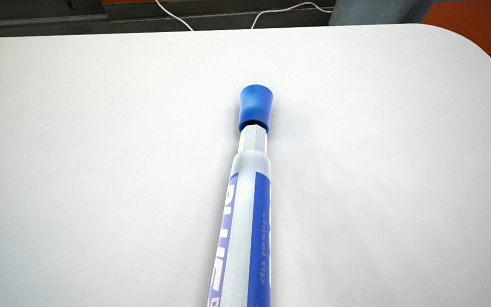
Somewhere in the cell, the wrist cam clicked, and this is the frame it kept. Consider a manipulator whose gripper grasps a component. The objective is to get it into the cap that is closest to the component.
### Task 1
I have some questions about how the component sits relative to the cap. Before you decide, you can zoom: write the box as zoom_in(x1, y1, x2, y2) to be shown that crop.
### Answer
zoom_in(190, 70, 340, 220)
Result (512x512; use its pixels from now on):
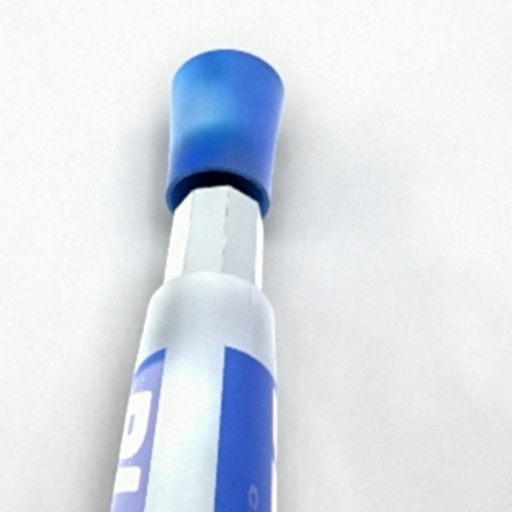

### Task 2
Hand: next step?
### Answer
Swing the component's back end 12° away from the camera, pivoting on its leading end. Shift the component 3 mm away from the camera. Then guide it straight in.

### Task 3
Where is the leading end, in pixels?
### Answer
(219, 220)

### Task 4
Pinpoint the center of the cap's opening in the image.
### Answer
(217, 202)

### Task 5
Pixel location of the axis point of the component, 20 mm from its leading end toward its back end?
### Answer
(209, 322)

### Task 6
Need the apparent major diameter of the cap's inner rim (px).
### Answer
94

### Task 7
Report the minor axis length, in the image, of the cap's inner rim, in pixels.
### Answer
59

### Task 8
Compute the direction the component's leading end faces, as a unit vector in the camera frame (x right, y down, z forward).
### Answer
[0.08, -0.70, 0.71]

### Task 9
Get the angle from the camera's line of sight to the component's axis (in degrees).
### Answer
40

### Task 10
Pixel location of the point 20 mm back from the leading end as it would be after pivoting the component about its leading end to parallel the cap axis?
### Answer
(207, 341)

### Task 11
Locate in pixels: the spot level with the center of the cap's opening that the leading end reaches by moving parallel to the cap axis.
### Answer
(221, 190)
